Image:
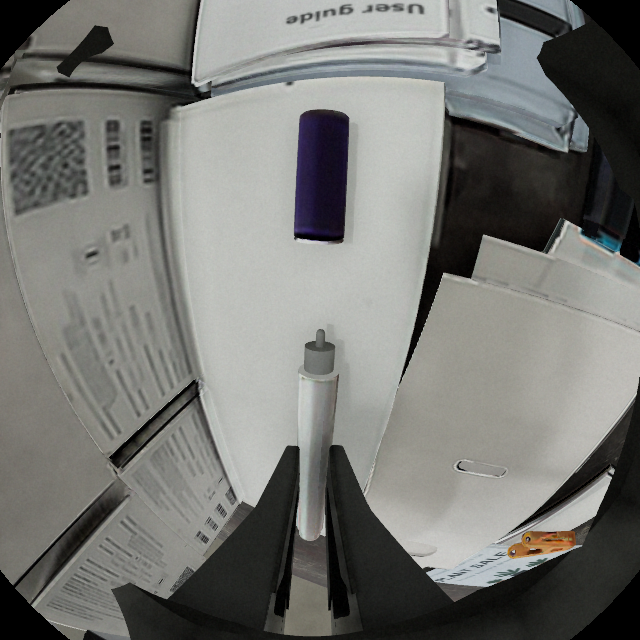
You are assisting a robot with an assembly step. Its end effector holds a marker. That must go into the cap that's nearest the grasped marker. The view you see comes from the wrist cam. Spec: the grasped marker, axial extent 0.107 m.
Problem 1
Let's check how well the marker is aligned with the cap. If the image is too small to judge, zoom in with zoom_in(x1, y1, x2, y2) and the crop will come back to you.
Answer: zoom_in(220, 210, 460, 450)
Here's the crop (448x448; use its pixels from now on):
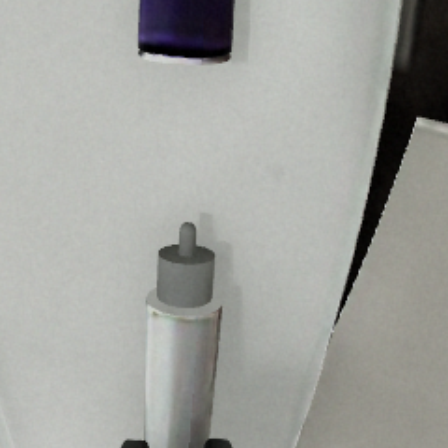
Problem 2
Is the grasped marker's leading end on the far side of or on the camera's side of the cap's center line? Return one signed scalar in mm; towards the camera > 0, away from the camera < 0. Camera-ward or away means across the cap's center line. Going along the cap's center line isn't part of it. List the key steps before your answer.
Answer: Leading end at [188, 222], cap at [184, 54]
Gap along the axis ≈ 26.5 mm
Pushed straight in, it lands at [197, 55]
Its miss has a component of 0.2 px towards the camera
Scale that way ≈ 1.47 px/mm
Offset = 0.2 / 1.47 = 0.1 mm
=> 0.1
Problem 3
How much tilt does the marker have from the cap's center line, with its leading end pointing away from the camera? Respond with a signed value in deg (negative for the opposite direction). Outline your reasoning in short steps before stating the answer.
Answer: Leading end at [188, 222]
30 mm back along its center line: [179, 380]
If it were straight, that would be at [180, 357]
The difference has a component of 26.2 px towards the camera
At about 3.84 px/mm, that's 26.2 / 3.84 = 6.8 mm
Its back end leans asin(6.8 / 30) = 13° that way, so its leading end points away from the camera
=> 13
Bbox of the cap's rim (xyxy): [145, 47, 222, 63]
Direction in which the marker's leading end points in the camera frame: [0.05, -0.96, -0.26]
